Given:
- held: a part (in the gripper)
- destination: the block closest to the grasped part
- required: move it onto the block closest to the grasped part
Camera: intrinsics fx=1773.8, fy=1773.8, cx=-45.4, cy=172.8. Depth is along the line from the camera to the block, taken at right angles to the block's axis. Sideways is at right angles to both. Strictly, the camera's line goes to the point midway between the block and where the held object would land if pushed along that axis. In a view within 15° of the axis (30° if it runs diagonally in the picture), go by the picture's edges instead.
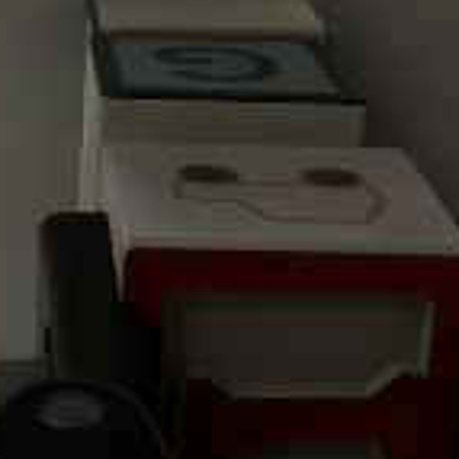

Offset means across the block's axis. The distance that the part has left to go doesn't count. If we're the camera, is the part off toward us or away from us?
toward us
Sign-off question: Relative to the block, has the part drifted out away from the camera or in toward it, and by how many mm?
In toward the camera, 1.7 mm
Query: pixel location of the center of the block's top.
(225, 224)
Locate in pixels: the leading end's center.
(243, 283)
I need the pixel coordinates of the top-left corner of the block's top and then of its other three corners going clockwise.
(98, 91), (371, 99), (346, 351), (85, 342)
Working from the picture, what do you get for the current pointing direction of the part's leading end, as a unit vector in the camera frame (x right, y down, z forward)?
[0.02, -0.32, 0.95]
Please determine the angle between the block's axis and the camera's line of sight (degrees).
21 degrees
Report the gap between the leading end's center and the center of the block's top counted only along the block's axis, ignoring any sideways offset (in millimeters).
22.1 mm
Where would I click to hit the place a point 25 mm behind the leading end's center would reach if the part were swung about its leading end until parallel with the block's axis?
(280, 387)
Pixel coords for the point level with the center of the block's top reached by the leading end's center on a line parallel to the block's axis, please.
(217, 211)
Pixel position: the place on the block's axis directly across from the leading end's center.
(251, 297)
